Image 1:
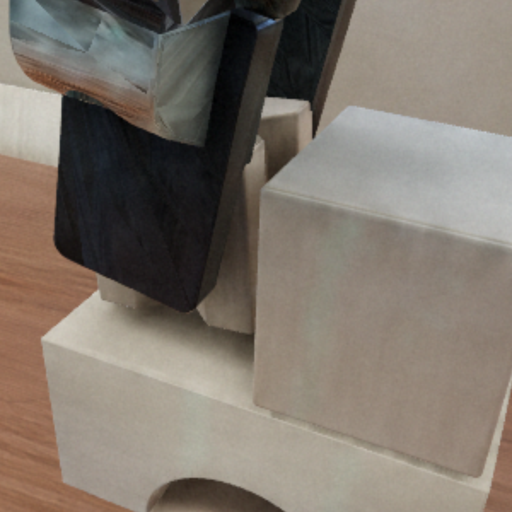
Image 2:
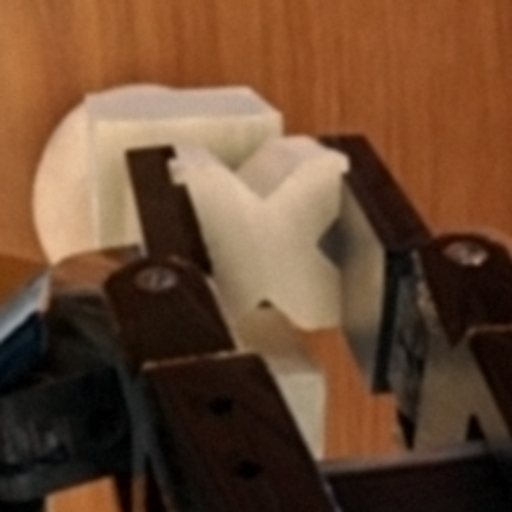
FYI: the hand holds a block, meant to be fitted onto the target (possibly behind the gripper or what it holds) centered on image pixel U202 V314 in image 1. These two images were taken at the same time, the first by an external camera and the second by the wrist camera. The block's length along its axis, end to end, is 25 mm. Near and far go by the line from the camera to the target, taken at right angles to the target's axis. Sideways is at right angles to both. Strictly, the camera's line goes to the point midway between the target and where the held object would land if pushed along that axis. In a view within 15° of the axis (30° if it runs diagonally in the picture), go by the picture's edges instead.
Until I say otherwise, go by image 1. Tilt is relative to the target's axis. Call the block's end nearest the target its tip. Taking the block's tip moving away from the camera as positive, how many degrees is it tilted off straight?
-3°
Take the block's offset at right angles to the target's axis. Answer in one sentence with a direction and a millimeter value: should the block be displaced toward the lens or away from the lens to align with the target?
It should be displaced 6 mm toward the lens.
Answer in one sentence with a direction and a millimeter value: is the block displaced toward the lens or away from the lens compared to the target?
It is displaced 6 mm away from the lens.
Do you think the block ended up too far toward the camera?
No
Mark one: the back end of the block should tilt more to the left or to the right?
right
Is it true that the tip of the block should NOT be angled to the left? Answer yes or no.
no
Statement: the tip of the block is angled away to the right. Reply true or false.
true
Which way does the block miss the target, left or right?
right
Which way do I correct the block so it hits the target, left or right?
left
